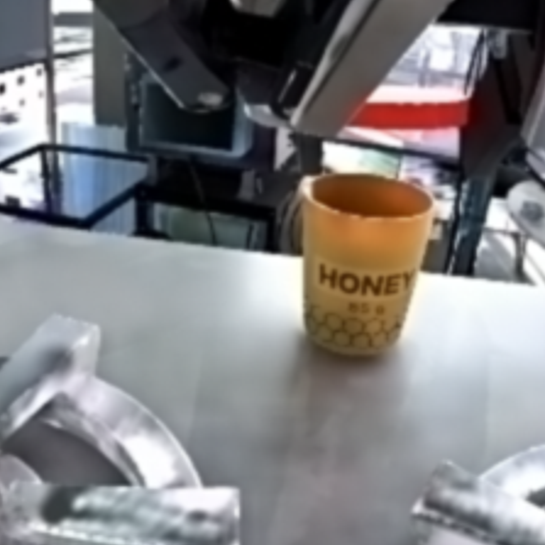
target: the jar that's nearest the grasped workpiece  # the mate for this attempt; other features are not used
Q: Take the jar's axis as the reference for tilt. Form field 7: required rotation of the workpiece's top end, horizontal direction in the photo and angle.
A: Right, 6°

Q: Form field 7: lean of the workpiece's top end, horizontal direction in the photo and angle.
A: Left, 6°

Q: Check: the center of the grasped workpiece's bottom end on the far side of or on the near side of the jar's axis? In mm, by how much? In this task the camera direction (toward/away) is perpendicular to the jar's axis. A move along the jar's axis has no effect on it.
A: Unclear from this view: somewhere between 3.0 mm to the near side and 8.0 mm to the far side. A closer look or another angle would help.

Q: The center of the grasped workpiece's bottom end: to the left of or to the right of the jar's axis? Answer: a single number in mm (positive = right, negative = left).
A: 3.3

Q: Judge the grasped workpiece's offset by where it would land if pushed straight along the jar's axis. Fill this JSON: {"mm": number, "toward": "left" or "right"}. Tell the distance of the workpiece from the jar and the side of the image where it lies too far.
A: {"mm": 3.3, "toward": "right"}

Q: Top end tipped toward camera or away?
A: away

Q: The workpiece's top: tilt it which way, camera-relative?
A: Toward the camera.
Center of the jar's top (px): (369, 193)
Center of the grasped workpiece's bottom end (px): (389, 117)
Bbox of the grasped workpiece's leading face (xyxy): [310, 106, 468, 131]
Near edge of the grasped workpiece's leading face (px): (388, 130)
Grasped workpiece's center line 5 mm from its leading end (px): (389, 101)
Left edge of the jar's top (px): (302, 184)
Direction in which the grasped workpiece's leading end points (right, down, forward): [0.03, 0.93, 0.37]
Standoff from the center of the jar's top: 26.2 mm
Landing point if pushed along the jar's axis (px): (379, 194)
